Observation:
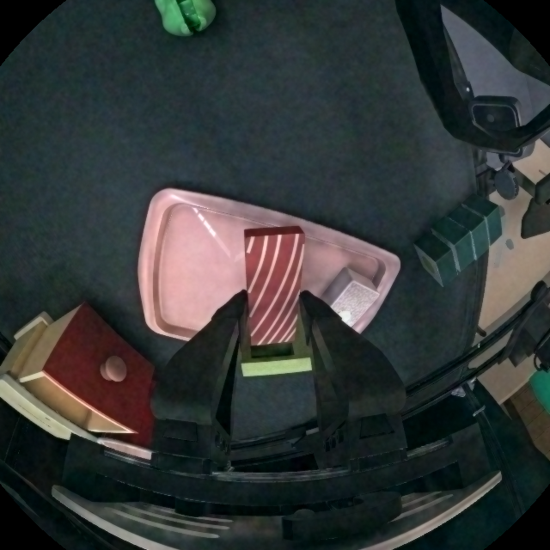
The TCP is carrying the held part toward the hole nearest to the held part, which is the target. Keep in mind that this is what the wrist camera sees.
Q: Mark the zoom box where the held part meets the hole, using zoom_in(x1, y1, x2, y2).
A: zoom_in(150, 190, 360, 400)
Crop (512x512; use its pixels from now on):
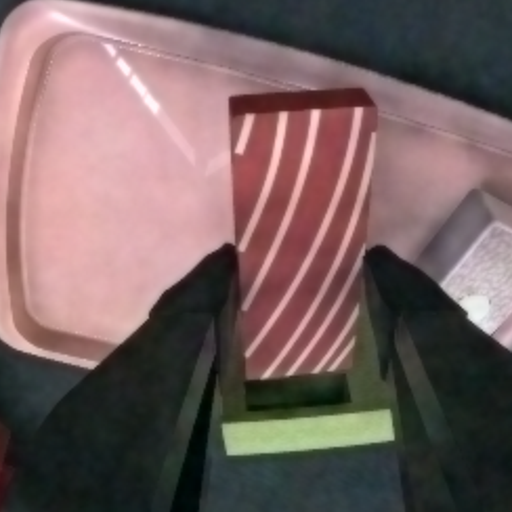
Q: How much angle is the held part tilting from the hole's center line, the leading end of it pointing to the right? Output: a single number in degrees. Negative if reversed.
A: -1
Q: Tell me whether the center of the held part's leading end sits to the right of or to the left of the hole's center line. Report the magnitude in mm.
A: 0.0 mm
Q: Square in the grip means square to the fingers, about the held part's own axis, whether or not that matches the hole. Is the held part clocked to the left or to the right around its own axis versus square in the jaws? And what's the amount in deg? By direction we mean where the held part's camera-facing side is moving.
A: right, 10°
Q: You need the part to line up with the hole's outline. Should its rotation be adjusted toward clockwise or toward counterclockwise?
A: It should be adjusted toward clockwise.
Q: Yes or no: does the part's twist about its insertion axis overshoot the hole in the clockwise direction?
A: No
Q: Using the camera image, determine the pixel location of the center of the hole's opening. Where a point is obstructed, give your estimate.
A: x=297, y=392
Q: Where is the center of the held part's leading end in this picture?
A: x=296, y=362
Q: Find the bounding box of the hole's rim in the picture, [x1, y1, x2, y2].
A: [243, 373, 352, 411]
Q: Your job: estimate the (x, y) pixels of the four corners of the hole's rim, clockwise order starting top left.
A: x=243, y=381, x=345, y=373, x=352, y=402, x=245, y=411
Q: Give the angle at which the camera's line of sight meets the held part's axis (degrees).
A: 41°
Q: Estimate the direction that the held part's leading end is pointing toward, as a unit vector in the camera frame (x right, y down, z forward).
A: [-0.02, 0.83, 0.56]
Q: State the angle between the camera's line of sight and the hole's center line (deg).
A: 38°
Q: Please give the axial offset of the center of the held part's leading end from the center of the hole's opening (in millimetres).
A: 11.9 mm
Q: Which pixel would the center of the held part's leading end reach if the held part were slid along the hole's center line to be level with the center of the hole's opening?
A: x=297, y=390
